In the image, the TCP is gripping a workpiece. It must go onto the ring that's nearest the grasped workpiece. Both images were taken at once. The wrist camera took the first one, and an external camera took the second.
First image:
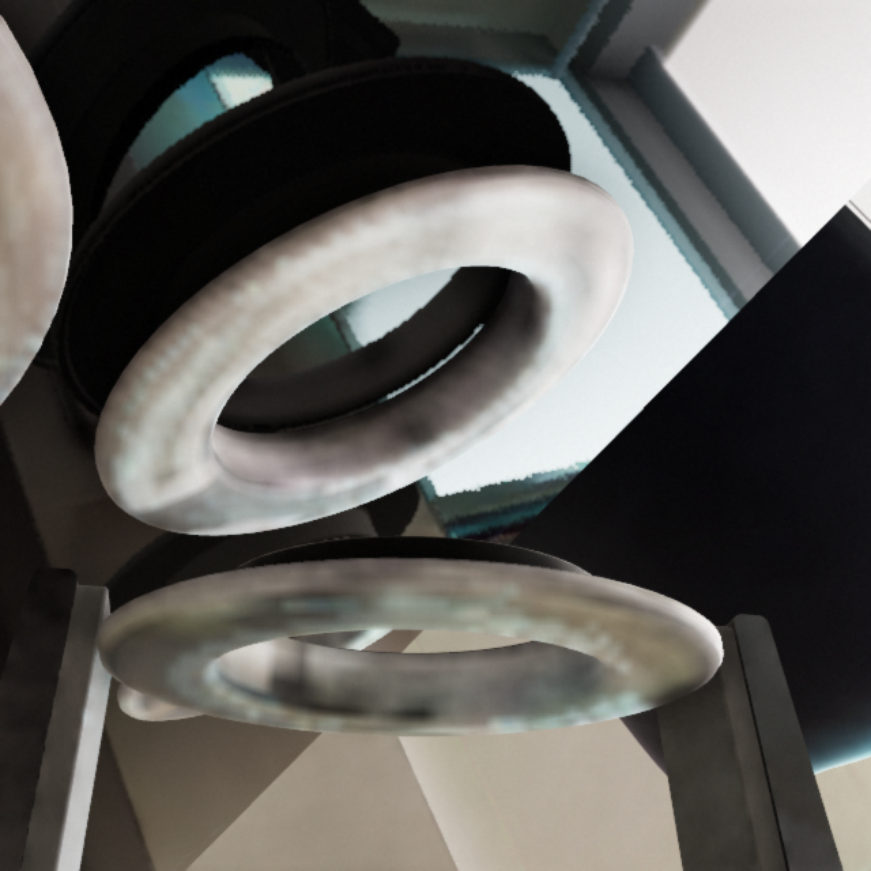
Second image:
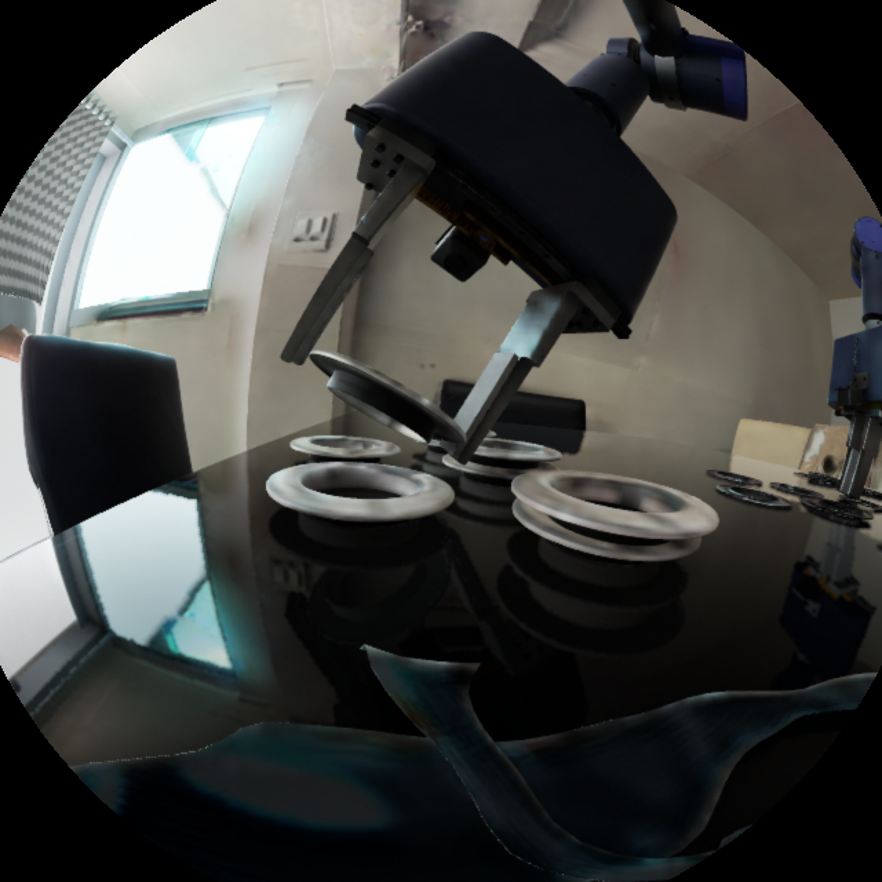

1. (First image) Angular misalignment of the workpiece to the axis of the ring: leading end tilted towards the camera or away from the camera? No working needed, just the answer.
away
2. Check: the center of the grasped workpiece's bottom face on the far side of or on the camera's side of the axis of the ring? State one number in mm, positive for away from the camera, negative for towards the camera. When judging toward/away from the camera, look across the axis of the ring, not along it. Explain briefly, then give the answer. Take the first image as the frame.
The first image: leading end at (412, 604), ring at (390, 396)
The second image: leading end at (376, 416), ring at (360, 478)
Let g be the gap along the axis, d the offset away from the first image's camera, and s the offset to the right in the first image
s ≈ -8.5 mm
In the first image it looks 21.9 mm out along the axis: 0.91 g + 0.42 d + 0.02 s = 21.9
In the second image it looks 4.5 mm across the axis (right is positive): -0.5 d - 0.87 s = 4.5
Solving: g = 21.6 mm, d = 5.8 mm
So: 5.8
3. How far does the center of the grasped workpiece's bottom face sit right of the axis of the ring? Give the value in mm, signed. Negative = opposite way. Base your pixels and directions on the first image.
-8.5
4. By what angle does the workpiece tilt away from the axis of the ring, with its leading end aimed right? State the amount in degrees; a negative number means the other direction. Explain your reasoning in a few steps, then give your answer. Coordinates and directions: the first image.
Leading end at (412, 604)
10 mm back along its center line: (410, 694)
If it were straight, that would be at (451, 686)
The difference has a component of 40.2 px left
At about 9.29 px/mm, that's 40.2 / 9.29 = 4.3 mm
Its back end leans asin(4.3 / 10) = 25° that way, so its leading end points right
So: 25
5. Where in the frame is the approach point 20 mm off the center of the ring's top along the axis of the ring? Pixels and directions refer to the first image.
(468, 545)
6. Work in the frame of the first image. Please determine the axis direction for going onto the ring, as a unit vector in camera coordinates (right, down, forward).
[-0.44, -0.82, 0.37]
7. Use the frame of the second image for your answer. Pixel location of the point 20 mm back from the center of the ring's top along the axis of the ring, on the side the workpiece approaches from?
(364, 421)
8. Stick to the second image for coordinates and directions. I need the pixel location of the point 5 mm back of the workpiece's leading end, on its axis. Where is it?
(383, 404)
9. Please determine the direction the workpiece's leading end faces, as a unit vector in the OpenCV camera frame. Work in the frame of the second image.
[-0.47, 0.88, -0.11]
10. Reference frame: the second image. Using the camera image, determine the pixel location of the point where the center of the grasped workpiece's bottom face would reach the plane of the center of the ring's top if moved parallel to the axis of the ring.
(373, 473)
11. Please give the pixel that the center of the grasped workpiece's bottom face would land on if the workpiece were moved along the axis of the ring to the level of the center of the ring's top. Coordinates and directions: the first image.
(334, 446)
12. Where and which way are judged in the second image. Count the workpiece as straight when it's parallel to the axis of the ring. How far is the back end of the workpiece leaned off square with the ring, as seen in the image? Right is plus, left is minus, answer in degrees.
25°
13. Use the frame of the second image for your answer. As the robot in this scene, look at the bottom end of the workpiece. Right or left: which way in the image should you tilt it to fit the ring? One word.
right
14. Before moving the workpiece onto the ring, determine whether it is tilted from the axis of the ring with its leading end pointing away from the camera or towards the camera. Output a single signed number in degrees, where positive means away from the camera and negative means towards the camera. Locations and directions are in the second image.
-9
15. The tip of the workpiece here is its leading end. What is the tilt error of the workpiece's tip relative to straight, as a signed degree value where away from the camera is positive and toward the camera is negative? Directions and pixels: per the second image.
-9°
